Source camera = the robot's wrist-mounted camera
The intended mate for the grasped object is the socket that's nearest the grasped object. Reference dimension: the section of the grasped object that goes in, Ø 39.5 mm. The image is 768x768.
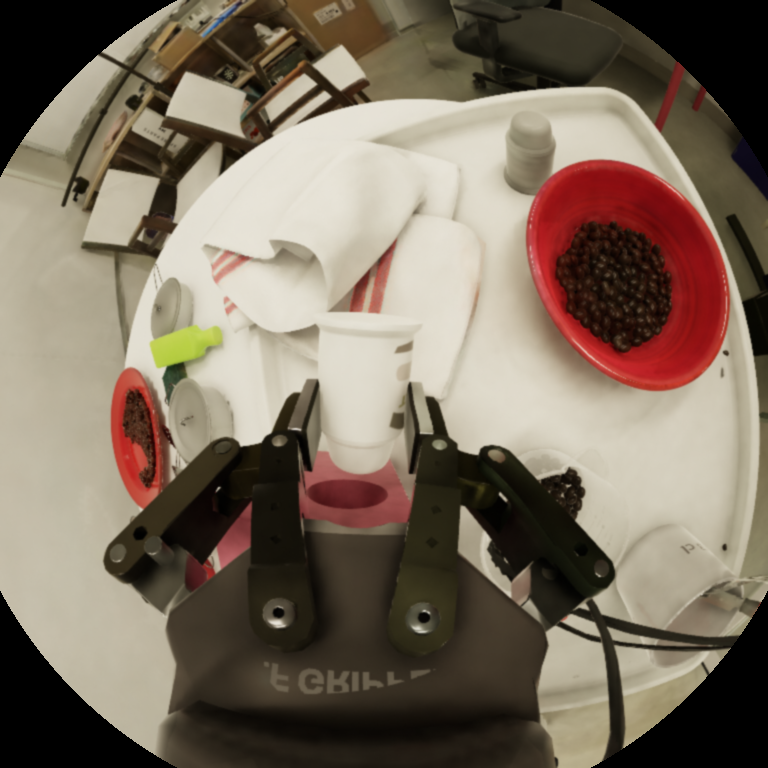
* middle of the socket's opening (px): (347, 492)
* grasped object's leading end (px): (359, 462)
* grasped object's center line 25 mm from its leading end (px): (361, 417)
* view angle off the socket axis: 69 degrees
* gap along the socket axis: 17.7 mm
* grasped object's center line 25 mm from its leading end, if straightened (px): (360, 413)
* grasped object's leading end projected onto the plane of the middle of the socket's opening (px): (358, 495)

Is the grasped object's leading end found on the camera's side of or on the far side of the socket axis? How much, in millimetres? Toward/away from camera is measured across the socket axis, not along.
3.9 mm to the camera's side

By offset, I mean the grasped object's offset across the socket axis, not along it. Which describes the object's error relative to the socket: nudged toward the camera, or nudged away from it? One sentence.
It's nudged toward the camera.

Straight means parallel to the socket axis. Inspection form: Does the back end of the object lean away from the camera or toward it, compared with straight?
The back end leans 18° toward the camera.

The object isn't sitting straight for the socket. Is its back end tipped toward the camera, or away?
Toward
